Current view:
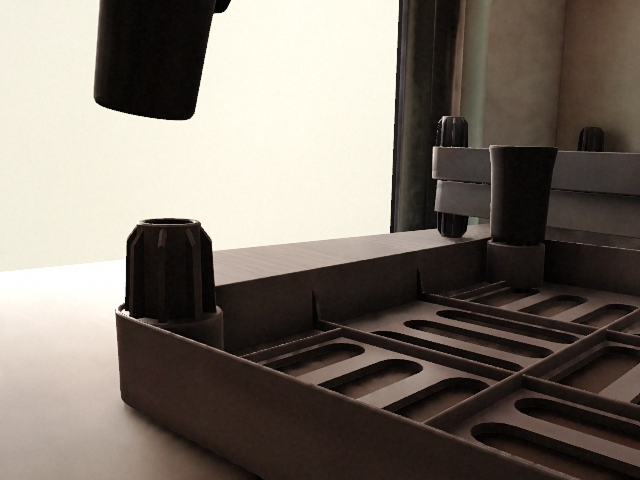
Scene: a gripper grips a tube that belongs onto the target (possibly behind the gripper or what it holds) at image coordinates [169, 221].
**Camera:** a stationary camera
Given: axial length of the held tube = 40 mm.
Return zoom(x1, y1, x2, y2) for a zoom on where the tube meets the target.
zoom(0, 0, 330, 330)
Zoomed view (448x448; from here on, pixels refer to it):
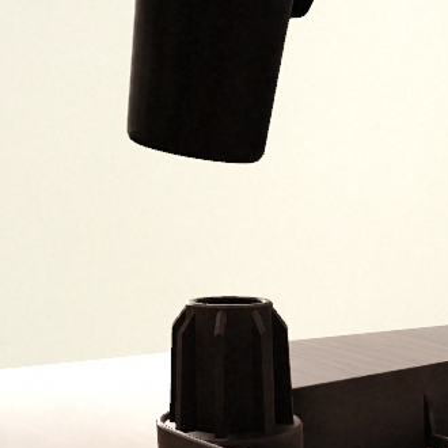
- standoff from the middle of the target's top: 25 mm
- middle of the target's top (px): (230, 300)
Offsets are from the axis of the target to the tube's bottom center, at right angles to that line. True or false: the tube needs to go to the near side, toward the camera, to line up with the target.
True
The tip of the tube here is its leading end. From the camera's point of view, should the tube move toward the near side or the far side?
Toward the near side.
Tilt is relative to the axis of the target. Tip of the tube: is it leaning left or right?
Left.
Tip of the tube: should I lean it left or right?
Right.
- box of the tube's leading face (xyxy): [125, 136, 262, 165]
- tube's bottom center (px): (195, 150)
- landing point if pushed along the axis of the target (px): (198, 296)
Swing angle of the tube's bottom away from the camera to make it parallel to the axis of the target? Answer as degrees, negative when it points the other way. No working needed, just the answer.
-10
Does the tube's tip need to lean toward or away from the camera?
It needs to lean toward the camera.
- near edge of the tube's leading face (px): (192, 159)
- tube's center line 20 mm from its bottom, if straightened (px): (193, 27)
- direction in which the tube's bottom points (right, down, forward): [-0.20, 0.94, 0.27]
